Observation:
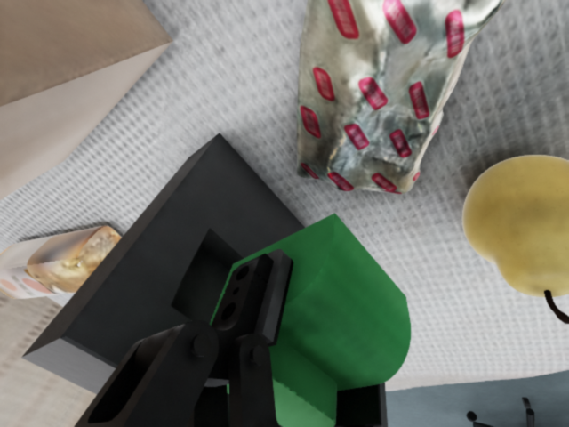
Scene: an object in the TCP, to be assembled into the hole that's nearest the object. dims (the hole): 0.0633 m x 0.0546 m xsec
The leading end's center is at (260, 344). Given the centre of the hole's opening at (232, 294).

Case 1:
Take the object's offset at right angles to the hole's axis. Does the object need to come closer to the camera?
No.
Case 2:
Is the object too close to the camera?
Yes.
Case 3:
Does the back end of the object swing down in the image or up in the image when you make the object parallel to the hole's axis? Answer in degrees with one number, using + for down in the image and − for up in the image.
+1
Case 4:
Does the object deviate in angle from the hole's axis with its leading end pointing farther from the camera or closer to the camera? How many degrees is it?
1° farther
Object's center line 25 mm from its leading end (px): (300, 332)
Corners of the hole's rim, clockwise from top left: (209, 227), (275, 287), (257, 367), (168, 304)
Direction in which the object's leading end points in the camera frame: [-0.76, 0.42, 0.50]
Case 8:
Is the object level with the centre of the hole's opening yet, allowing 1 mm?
No
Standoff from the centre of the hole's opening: 21 mm
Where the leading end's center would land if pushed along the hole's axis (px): (231, 351)
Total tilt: 1°
